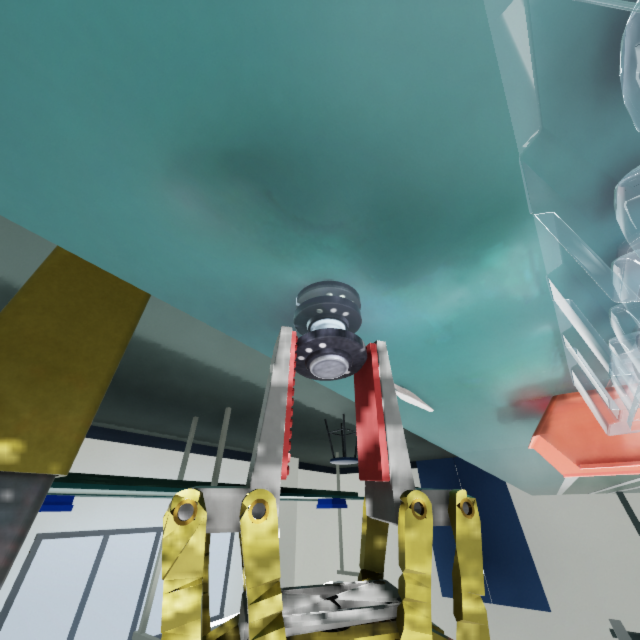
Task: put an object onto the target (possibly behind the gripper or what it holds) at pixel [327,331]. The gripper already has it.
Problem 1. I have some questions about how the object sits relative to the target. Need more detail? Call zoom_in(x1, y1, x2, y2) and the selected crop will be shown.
zoom_in(280, 290, 390, 400)
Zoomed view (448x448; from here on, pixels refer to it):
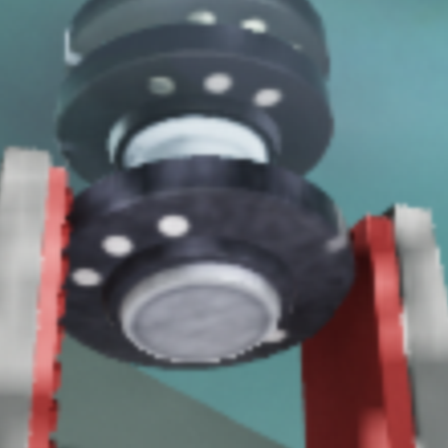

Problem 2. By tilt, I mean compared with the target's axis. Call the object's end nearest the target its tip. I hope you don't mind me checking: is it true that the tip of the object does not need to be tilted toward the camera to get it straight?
No

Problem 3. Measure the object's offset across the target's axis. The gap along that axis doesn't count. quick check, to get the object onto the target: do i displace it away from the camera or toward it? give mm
away from the camera, 2.9 mm

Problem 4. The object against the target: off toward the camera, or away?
toward the camera

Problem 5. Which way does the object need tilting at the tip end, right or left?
Right

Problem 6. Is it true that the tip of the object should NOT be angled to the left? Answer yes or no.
yes

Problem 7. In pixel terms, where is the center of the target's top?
(195, 170)

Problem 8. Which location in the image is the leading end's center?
(196, 253)

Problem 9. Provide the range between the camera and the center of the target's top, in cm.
13.9 cm

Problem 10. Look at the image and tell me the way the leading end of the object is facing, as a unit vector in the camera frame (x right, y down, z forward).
[-0.03, -0.73, 0.68]

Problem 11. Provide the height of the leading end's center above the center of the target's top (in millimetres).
13.6 mm

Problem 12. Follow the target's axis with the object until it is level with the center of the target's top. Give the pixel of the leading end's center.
(193, 158)
